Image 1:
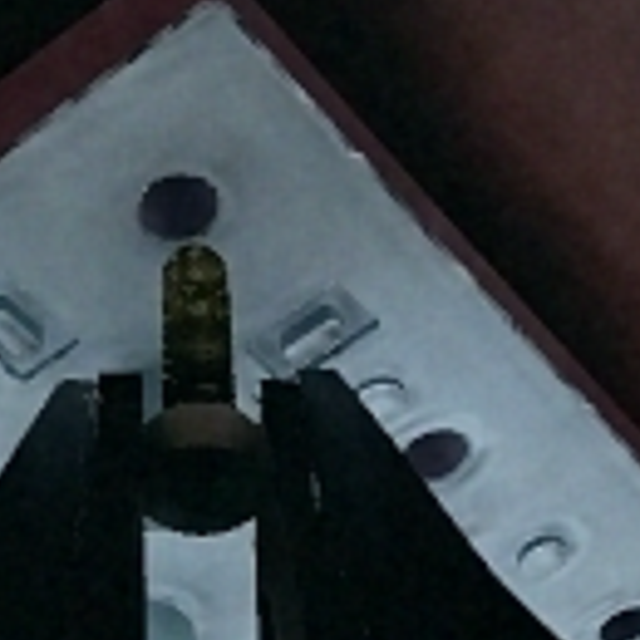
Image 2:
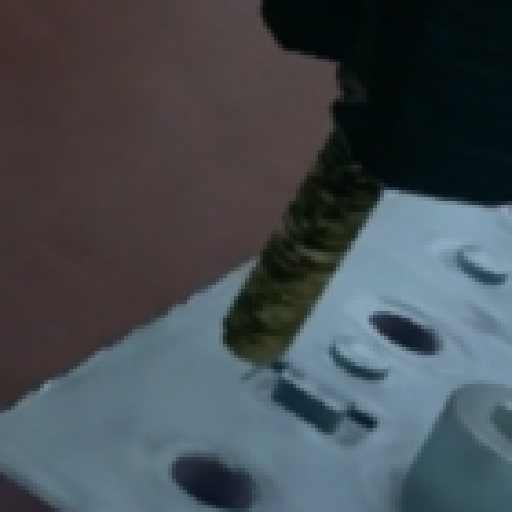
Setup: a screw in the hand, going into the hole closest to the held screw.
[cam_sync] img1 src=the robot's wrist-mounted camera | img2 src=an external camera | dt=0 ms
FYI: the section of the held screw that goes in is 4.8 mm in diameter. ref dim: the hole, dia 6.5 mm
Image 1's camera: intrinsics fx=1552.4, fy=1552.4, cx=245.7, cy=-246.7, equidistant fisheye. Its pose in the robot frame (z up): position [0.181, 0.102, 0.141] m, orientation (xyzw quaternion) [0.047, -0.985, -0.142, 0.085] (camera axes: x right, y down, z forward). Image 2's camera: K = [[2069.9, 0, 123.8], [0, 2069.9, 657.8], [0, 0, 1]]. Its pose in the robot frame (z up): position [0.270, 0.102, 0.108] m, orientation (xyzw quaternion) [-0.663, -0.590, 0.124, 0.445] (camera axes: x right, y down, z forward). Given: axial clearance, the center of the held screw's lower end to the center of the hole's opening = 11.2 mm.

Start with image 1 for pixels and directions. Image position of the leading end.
(194, 262)

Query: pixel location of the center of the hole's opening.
(179, 210)

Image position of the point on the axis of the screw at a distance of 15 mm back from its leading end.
(198, 393)

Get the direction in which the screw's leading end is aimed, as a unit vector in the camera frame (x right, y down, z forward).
[-0.05, -0.30, 0.95]

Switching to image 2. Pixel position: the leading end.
(246, 349)

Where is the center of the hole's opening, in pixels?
(214, 480)

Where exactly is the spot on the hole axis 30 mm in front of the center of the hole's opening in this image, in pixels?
(397, 107)

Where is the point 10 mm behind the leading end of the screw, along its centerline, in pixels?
(315, 233)

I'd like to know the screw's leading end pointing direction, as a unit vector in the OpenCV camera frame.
[-0.41, 0.66, 0.63]

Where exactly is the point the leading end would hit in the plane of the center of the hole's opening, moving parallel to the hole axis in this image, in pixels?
(183, 479)

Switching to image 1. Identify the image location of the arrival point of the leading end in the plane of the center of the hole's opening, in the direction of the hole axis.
(176, 182)

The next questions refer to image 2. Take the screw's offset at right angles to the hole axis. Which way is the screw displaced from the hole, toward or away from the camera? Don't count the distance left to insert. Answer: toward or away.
toward

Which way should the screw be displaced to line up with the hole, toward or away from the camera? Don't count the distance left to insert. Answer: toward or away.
away

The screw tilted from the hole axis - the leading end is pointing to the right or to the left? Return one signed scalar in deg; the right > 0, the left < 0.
-4

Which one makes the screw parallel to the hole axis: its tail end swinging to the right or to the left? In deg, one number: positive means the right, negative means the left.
-4

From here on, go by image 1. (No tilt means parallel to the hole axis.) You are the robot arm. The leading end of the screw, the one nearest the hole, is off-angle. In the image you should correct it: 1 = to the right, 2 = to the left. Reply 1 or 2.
2

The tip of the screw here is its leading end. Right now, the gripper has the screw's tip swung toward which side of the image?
Right
